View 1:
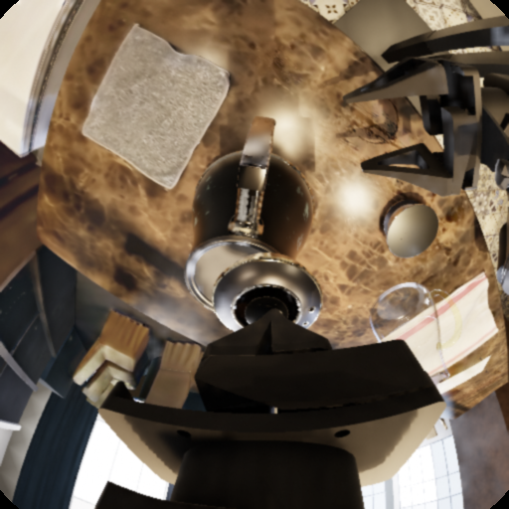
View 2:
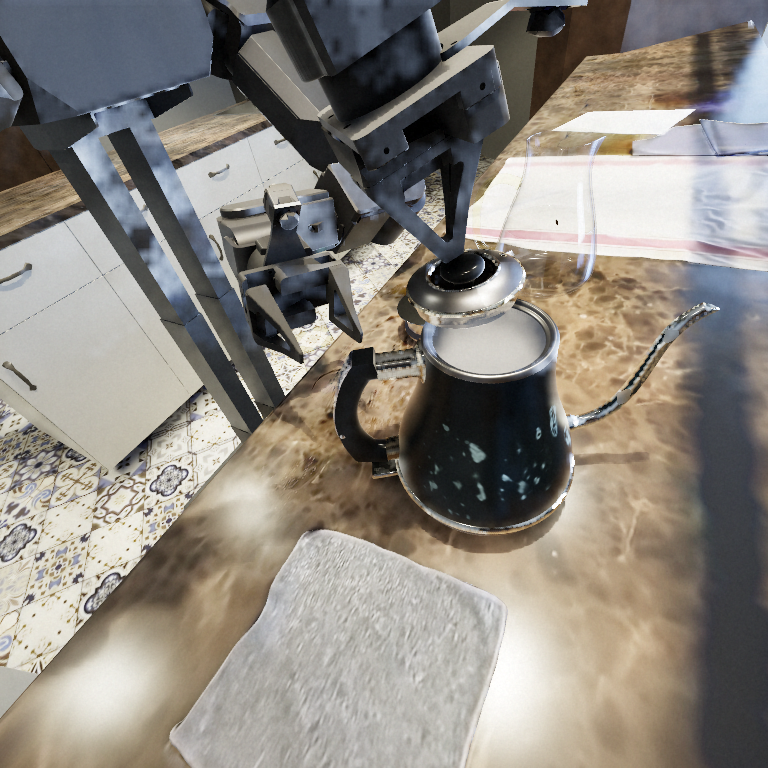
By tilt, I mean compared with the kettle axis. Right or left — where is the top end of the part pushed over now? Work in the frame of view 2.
It is pushed over to the left.
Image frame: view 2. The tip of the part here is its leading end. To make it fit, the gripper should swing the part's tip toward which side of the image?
Left
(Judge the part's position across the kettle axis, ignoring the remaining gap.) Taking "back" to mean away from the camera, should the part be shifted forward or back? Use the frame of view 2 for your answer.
forward
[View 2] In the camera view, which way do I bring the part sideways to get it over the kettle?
To the right
